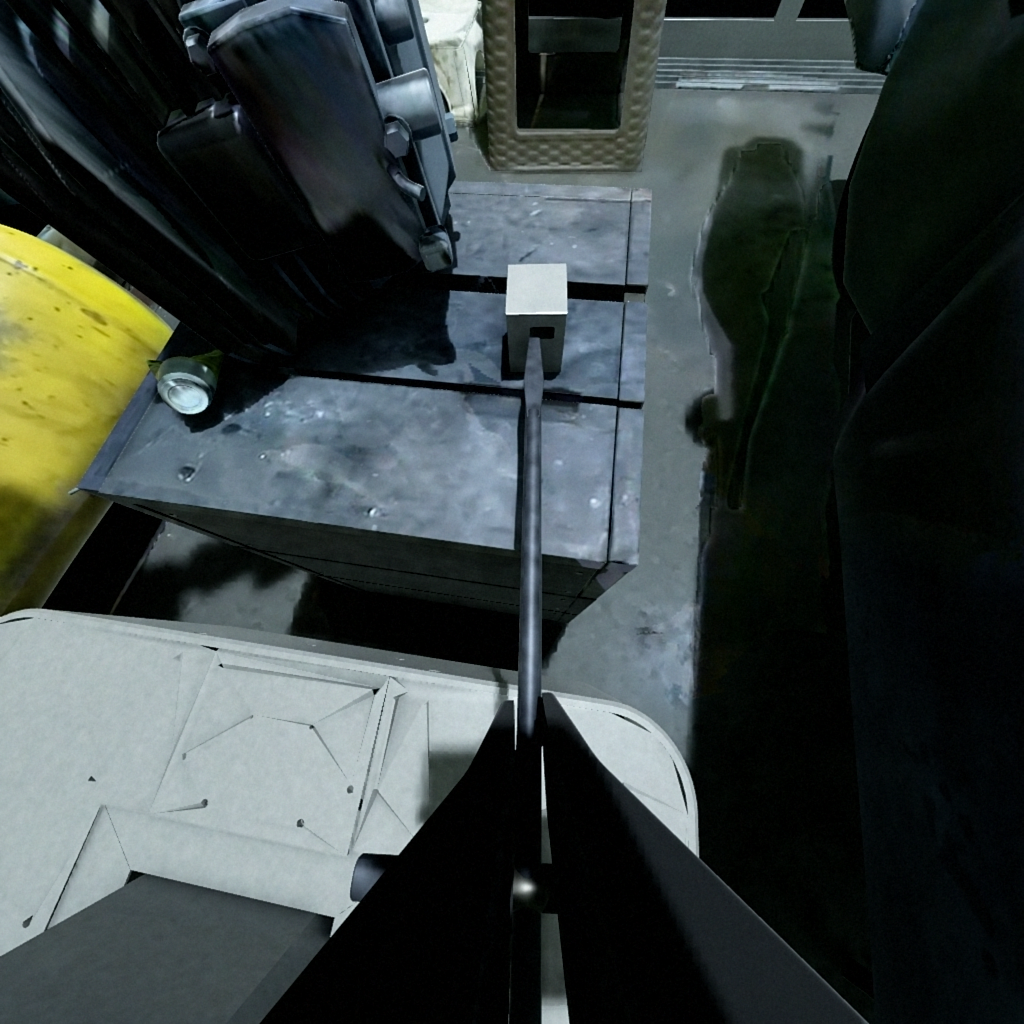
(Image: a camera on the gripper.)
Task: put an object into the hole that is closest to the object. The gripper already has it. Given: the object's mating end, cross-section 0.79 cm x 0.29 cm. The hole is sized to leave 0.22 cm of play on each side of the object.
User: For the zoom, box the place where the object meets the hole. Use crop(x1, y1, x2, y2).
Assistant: crop(480, 300, 580, 400)
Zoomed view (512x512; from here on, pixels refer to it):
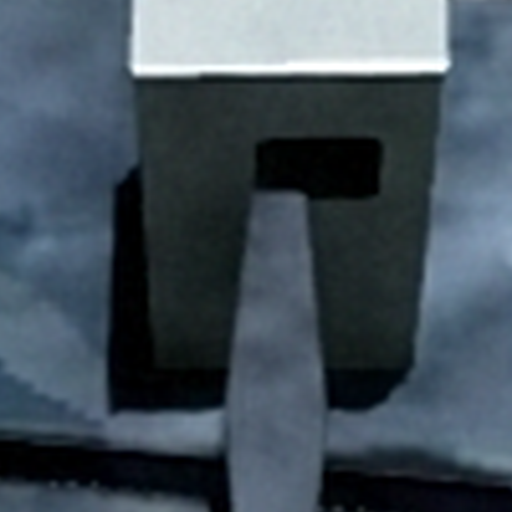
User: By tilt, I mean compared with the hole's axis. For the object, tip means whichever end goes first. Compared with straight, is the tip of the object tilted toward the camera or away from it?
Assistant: The tip is tilted 7° away from the camera.
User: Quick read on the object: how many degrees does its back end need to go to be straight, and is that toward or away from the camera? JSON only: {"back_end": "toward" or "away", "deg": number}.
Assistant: {"back_end": "away", "deg": 7}
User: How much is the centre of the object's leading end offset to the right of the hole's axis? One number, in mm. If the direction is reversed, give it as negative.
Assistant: -3.7
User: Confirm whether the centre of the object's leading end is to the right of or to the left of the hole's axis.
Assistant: left
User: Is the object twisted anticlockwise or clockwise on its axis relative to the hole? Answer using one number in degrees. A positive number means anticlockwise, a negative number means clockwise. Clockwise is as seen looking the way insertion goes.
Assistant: -1
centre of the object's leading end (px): (277, 195)
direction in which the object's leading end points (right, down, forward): [0.04, -0.88, 0.46]
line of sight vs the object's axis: 37 degrees
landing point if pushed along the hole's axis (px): (278, 169)
